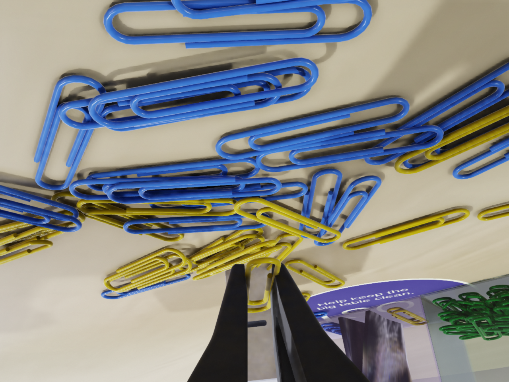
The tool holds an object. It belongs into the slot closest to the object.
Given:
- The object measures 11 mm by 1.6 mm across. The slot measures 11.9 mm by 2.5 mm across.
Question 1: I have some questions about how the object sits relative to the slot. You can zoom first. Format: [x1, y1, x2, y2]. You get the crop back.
[210, 250, 330, 370]
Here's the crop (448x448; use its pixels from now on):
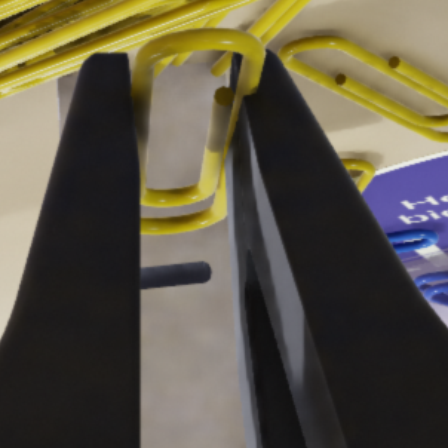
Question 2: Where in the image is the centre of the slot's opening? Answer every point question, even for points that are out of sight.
(160, 276)
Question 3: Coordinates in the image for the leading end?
(167, 227)
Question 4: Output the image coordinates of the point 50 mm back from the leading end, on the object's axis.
(190, 38)
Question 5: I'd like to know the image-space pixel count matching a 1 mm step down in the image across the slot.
8.9
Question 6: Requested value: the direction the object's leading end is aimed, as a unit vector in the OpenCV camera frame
[-0.03, 0.48, 0.88]
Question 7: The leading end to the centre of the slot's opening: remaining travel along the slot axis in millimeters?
Unclear when looking along the axis: roughly 34 to 56 mm. A side view would help.
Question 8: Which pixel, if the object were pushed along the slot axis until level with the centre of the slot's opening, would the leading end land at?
(185, 318)
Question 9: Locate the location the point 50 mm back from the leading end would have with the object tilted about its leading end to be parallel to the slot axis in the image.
(129, 39)
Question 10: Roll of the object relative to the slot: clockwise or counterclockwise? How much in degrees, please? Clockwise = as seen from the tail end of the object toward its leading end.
0°
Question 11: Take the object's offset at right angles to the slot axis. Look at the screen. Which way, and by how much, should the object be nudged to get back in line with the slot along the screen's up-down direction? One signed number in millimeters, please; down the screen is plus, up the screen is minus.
-4.7 mm
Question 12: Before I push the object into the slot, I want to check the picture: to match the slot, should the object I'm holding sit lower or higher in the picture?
higher
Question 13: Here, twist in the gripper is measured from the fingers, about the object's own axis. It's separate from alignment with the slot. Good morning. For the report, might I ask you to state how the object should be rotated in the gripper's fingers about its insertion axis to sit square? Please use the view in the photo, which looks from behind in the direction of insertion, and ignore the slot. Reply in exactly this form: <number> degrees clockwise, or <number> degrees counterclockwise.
2 degrees clockwise
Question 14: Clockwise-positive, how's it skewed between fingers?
-2°
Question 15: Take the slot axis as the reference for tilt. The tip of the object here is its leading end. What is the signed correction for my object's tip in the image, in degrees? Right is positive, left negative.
5°
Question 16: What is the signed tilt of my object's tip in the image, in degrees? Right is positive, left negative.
-5°
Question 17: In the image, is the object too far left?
No
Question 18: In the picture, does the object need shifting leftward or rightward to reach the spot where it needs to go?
It needs shifting leftward.
